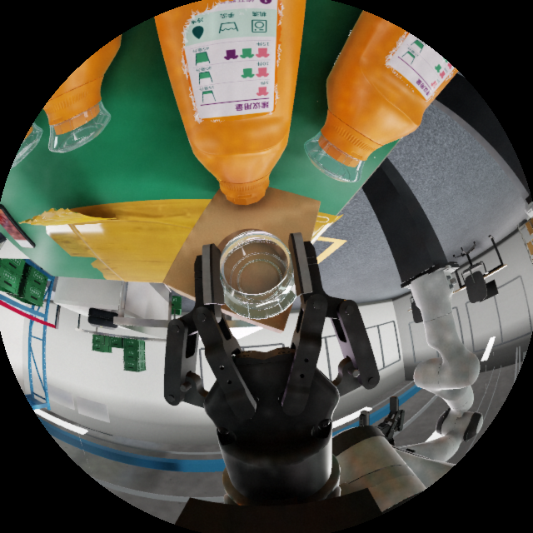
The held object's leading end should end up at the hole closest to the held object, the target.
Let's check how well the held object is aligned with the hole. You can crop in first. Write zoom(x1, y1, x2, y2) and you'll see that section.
zoom(130, 140, 350, 360)
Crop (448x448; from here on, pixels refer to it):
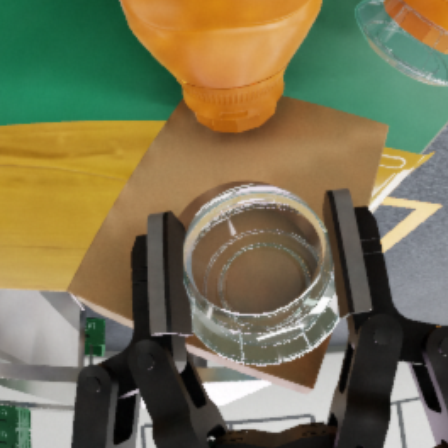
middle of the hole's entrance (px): (243, 243)
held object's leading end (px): (264, 285)
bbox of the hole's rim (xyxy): [168, 180, 320, 318]
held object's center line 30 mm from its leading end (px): (255, 255)
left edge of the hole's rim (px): (168, 253)
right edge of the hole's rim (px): (319, 234)
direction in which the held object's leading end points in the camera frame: [0.06, 0.39, 0.92]
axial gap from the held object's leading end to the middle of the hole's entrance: 4.0 mm
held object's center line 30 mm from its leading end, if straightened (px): (262, 253)
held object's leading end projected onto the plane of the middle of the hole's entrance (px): (264, 289)
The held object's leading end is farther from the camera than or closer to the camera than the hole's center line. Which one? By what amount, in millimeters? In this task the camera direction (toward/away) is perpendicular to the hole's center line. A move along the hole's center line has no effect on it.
closer, 21.2 mm
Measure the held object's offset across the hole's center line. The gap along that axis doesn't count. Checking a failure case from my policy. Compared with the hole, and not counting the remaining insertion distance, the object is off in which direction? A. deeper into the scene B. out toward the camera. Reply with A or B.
B
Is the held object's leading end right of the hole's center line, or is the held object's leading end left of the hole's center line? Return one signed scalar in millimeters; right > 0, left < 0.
6.3
